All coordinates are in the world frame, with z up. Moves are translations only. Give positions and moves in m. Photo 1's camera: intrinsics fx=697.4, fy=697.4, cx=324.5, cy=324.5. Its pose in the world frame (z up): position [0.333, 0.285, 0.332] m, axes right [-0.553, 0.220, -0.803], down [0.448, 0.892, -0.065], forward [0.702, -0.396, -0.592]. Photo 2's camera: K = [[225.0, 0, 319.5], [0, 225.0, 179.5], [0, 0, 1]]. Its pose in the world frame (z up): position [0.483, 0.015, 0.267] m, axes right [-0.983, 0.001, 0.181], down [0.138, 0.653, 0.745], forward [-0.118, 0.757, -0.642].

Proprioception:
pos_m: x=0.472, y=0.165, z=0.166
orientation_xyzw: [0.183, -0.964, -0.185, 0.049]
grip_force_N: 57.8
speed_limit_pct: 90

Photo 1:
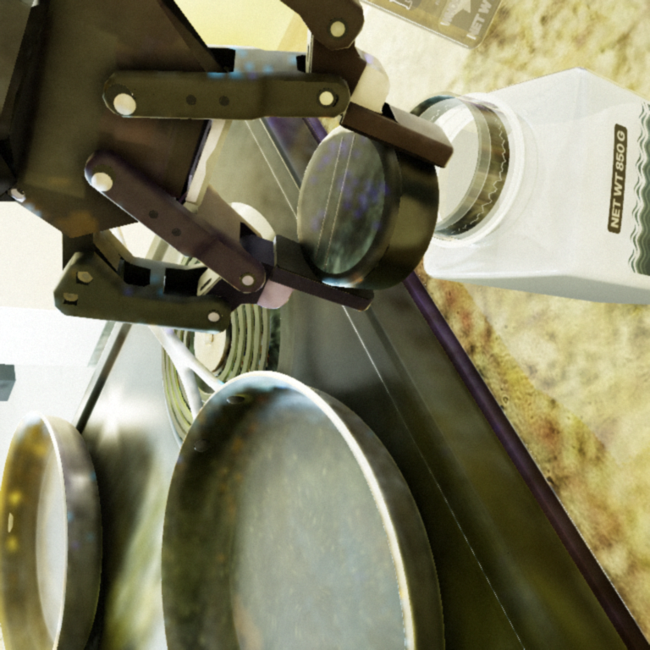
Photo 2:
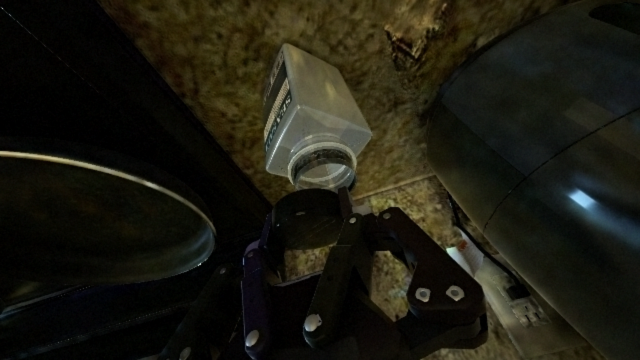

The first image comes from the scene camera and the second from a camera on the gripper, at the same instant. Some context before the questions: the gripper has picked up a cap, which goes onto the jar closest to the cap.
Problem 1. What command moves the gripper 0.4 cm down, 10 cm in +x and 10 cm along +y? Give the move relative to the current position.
x=0.100, y=0.100, z=-0.004
